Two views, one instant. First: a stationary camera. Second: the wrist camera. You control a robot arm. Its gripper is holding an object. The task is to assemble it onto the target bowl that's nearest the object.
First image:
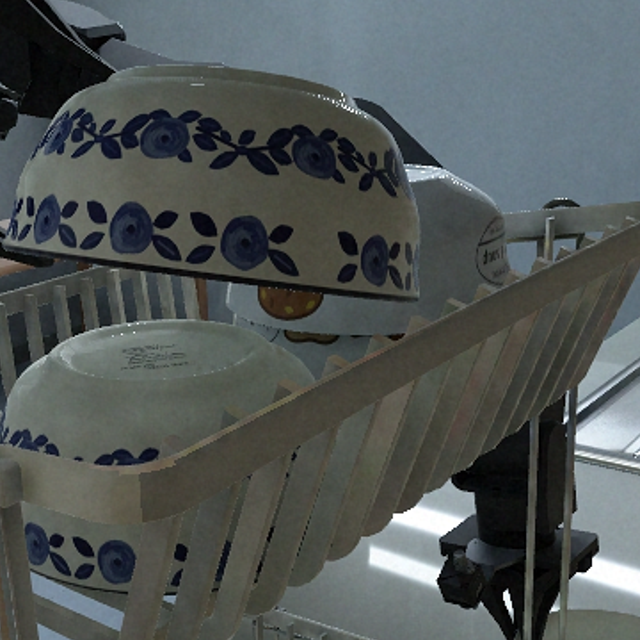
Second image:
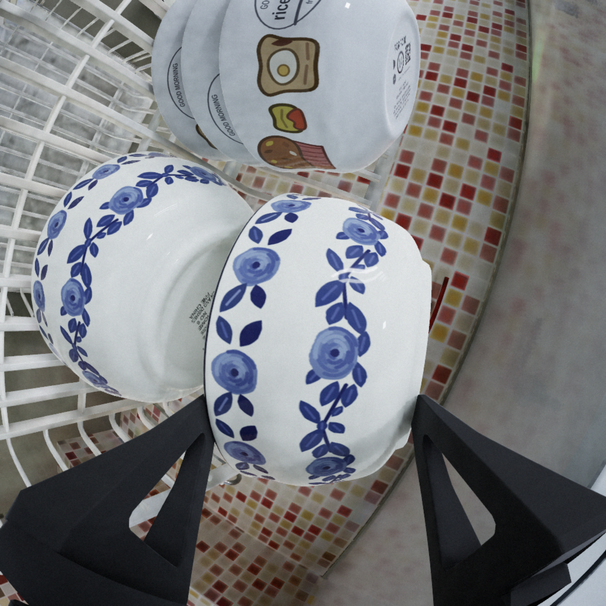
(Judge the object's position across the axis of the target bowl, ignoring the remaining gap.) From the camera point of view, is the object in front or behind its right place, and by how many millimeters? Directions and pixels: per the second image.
Behind, 27 mm

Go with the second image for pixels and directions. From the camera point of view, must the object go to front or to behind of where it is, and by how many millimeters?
To front, 27 mm

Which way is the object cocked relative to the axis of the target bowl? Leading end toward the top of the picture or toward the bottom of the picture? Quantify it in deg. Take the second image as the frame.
Down, 15°

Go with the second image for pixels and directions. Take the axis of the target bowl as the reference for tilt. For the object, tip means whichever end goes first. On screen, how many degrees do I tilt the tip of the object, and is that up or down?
15°, up
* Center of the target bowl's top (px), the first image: (157, 347)
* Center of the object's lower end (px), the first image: (204, 275)
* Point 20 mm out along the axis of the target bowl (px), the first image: (154, 299)
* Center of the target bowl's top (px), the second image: (217, 314)
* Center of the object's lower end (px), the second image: (293, 338)
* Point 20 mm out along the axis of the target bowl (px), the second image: (247, 330)
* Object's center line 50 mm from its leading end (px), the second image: (384, 351)
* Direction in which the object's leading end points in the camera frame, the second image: [-0.93, -0.10, 0.36]
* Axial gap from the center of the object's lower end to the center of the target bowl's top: 33 mm
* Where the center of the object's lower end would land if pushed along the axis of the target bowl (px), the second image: (245, 315)
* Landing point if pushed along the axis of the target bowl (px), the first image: (208, 358)

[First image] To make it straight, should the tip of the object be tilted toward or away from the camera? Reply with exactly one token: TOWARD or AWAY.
AWAY
